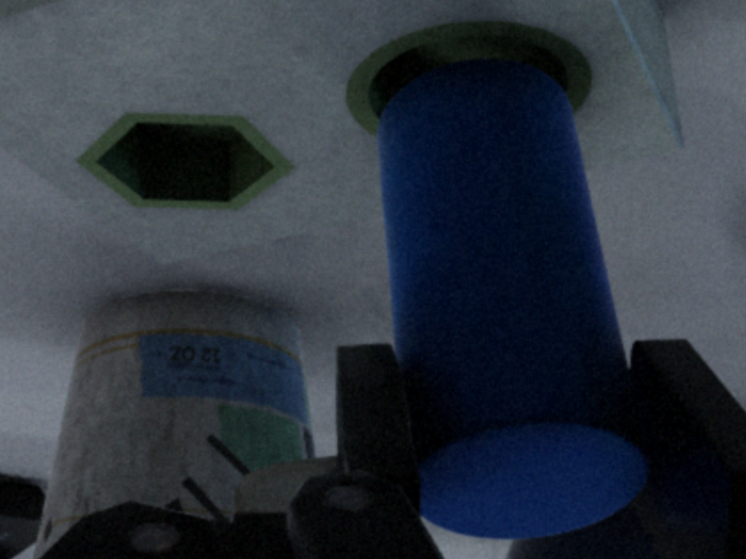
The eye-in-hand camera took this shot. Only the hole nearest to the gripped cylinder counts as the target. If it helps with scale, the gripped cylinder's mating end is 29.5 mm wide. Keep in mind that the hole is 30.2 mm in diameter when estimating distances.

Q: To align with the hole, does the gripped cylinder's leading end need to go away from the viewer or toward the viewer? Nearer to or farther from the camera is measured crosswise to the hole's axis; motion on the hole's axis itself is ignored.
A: toward
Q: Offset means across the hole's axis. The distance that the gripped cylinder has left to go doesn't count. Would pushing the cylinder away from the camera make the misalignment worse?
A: Yes
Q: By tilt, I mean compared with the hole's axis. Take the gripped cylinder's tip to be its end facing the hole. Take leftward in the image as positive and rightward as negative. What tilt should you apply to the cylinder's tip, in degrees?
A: -3°
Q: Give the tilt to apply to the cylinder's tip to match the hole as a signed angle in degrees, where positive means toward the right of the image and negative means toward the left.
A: +3°
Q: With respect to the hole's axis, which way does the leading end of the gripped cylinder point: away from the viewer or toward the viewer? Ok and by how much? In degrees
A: away, 13°
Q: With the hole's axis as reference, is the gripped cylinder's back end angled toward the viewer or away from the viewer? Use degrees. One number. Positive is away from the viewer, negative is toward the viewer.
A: -13
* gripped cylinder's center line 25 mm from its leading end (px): (494, 257)
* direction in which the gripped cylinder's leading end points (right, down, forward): [-0.01, -0.76, 0.65]
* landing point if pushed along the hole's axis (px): (471, 98)
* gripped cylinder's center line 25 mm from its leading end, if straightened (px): (484, 278)
